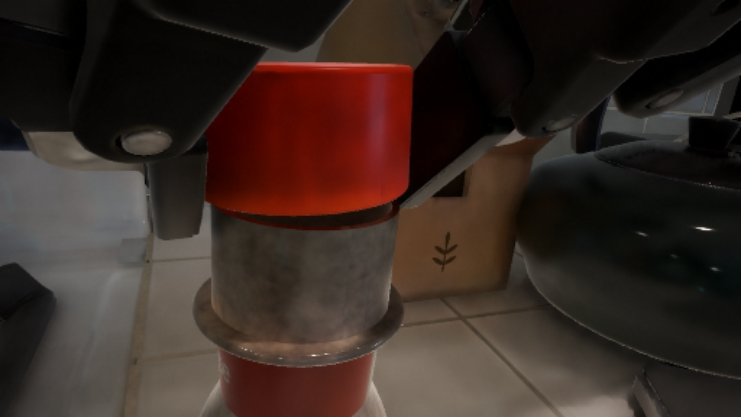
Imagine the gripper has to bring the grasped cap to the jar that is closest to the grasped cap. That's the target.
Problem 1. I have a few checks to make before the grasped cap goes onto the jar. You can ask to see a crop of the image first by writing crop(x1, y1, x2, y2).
crop(200, 0, 530, 330)
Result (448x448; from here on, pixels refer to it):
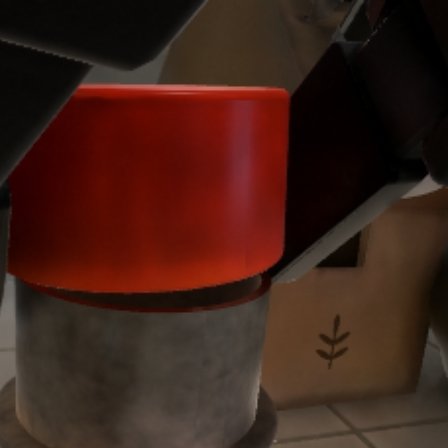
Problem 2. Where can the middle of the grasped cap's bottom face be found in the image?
(143, 248)
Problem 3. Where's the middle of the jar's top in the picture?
(147, 268)
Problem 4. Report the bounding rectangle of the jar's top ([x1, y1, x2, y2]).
[14, 236, 271, 313]
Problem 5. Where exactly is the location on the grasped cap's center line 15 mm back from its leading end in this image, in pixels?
(140, 147)
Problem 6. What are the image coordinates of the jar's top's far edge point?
(148, 237)
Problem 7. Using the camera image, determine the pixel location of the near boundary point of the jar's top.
(145, 313)
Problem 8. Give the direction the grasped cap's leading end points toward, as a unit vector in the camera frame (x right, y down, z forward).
[-0.01, 0.95, 0.31]
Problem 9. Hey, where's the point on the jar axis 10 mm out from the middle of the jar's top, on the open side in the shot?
(150, 202)
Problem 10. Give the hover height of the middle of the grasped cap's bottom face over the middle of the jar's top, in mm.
2 mm
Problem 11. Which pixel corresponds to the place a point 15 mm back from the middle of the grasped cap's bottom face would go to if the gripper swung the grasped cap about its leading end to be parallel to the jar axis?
(148, 148)
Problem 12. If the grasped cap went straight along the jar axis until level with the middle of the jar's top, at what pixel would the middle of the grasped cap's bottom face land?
(142, 263)
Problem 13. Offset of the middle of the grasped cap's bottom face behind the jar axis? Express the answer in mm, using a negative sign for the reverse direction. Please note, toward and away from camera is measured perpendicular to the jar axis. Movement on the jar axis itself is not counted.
2
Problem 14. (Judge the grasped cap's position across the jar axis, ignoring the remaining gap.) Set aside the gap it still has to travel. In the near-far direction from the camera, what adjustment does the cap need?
Move it nearer the camera.
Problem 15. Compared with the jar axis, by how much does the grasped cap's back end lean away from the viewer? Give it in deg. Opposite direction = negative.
0
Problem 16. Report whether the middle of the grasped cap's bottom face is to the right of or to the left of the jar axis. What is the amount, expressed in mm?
left, 1 mm
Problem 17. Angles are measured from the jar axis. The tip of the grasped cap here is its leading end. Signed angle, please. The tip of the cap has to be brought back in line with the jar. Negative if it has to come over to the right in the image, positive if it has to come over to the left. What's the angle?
5°
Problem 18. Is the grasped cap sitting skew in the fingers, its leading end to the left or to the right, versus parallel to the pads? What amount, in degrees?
right, 1 degree
